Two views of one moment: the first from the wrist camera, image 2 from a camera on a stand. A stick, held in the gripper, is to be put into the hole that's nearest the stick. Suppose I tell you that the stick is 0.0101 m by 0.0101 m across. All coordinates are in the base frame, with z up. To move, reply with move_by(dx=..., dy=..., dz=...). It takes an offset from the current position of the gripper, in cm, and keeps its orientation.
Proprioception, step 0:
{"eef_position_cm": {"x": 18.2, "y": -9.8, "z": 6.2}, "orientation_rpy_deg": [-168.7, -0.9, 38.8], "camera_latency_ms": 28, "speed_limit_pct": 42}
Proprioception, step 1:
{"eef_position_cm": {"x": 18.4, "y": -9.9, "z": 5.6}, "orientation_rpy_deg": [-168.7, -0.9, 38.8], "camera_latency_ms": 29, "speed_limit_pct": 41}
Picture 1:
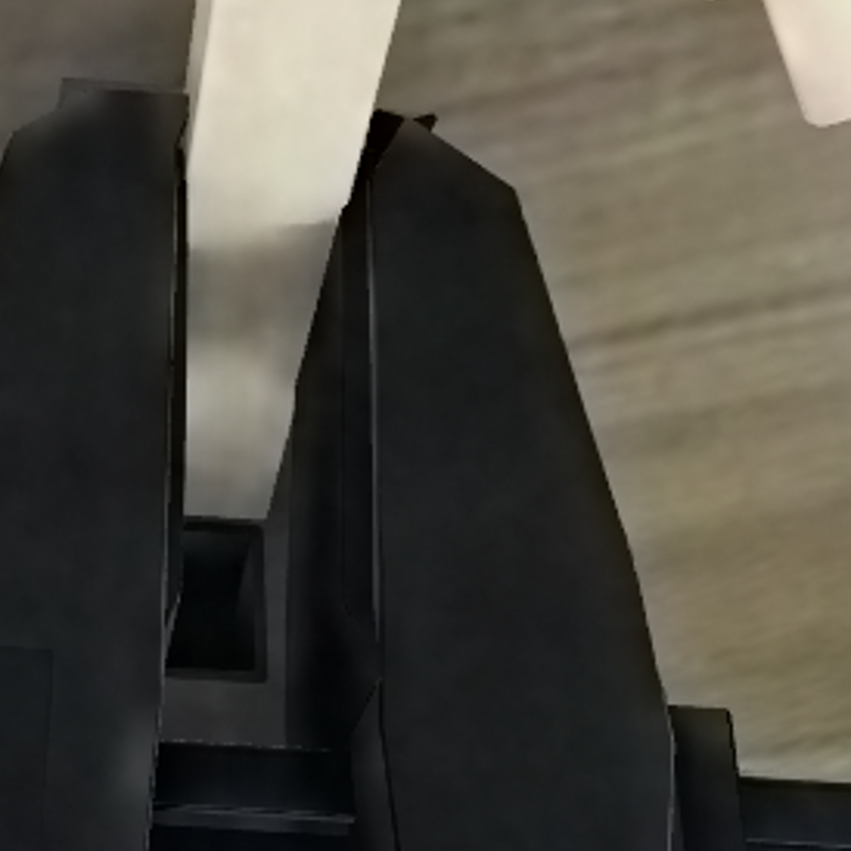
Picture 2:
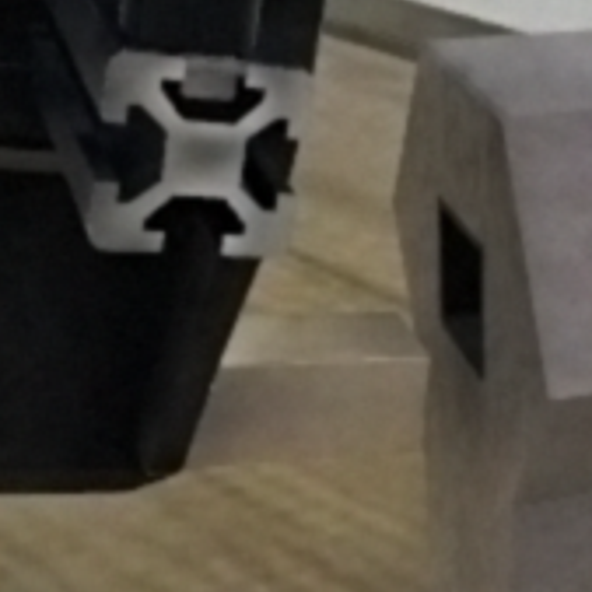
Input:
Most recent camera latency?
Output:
29 ms
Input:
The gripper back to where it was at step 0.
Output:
move_by(dx=-0.2, dy=0.1, dz=0.6)
